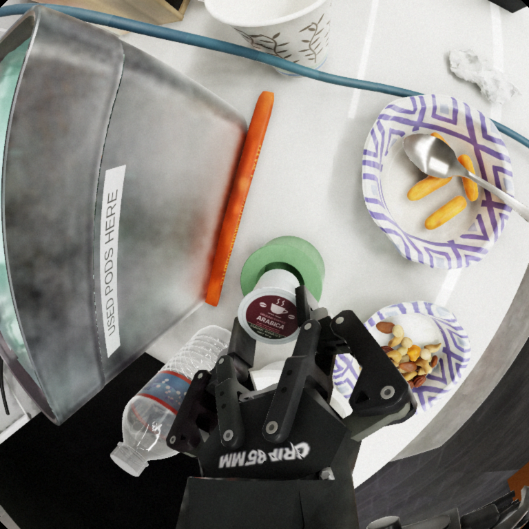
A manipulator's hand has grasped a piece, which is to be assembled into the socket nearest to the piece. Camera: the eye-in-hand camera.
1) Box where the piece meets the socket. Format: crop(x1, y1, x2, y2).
crop(240, 250, 340, 350)
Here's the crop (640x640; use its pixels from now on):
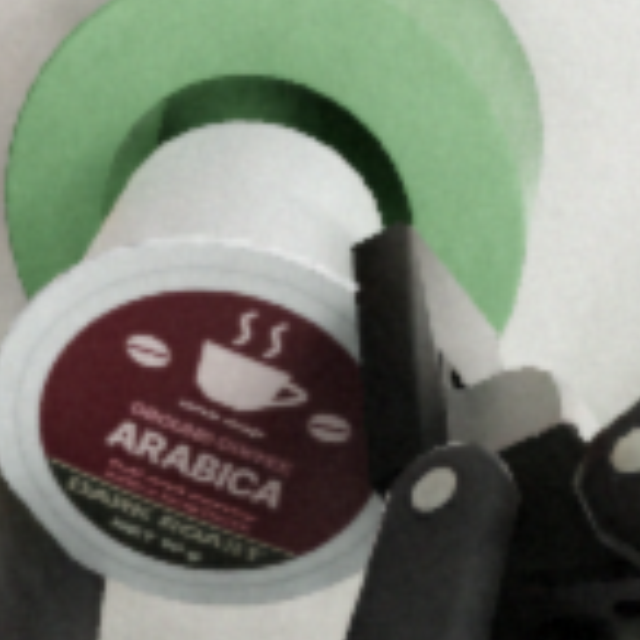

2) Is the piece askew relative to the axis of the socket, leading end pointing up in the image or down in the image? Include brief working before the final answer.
Leading end at [249, 240]
30 mm back along its center line: [226, 366]
If it were straight, that would be at [189, 331]
The difference has a component of 32.7 px down in the image
At about 7.72 px/mm, that's 32.7 / 7.72 = 4.2 mm
Its rear end leans asin(4.2 / 30) = 8° that way, so its leading end points up in the image
Final answer: Up

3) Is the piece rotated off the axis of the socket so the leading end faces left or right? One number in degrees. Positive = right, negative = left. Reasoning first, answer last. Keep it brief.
Leading end at [249, 240]
30 mm back along its center line: [226, 366]
If it were straight, that would be at [189, 331]
The difference has a component of 35.6 px right
At about 8.31 px/mm, that's 35.6 / 8.31 = 4.3 mm
Its rear end leans asin(4.3 / 30) = 8° that way, so its leading end points left
Final answer: -8

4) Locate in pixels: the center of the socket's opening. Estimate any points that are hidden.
[254, 230]

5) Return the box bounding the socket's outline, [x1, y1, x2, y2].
[102, 74, 413, 375]

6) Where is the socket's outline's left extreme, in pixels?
[102, 214]

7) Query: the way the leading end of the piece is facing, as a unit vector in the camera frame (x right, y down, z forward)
[0.14, -0.41, 0.90]

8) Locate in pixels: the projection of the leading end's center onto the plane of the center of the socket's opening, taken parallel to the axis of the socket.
[255, 230]
